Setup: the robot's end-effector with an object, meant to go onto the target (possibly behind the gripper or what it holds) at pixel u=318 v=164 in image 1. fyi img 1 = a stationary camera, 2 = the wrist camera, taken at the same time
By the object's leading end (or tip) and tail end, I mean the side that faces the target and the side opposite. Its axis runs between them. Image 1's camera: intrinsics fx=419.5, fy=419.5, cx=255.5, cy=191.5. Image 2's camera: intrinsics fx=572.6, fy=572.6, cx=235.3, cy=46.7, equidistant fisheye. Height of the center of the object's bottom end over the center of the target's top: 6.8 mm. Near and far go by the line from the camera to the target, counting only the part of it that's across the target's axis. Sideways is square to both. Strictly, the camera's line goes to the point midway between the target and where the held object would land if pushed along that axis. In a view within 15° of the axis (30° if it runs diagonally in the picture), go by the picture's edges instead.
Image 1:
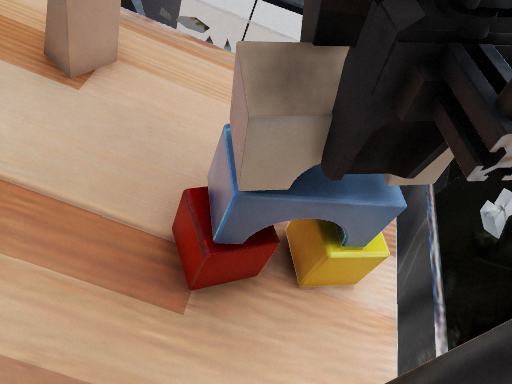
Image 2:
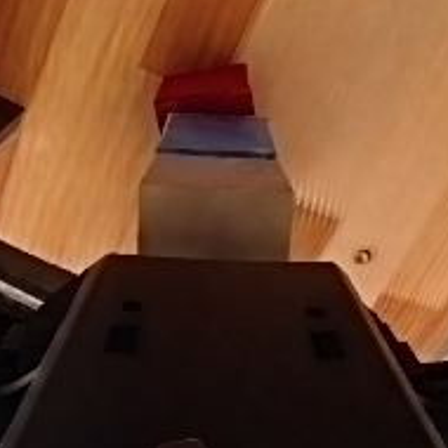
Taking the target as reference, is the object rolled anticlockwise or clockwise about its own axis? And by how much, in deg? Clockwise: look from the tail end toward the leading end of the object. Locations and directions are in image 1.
1° clockwise
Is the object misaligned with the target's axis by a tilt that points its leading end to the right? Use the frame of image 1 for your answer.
Yes
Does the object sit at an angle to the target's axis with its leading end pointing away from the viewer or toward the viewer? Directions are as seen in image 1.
Away
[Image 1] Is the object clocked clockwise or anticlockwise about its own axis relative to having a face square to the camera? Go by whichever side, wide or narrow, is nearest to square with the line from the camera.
Anticlockwise
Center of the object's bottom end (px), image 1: [329, 151]
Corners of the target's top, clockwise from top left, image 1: [225, 121], [383, 141], [410, 206], [234, 194]
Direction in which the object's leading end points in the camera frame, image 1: [-0.11, 0.59, 0.80]
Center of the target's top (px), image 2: [212, 259]
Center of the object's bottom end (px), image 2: [211, 275]
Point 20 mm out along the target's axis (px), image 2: [210, 305]
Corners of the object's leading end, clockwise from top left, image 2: [156, 152], [278, 159], [261, 378], [150, 373]
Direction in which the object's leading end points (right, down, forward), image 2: [-0.03, 0.00, 1.00]
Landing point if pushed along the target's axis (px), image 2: [211, 261]
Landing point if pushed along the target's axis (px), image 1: [320, 164]
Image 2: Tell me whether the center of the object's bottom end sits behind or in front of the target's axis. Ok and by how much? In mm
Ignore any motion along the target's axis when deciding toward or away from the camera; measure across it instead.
0.6 mm behind
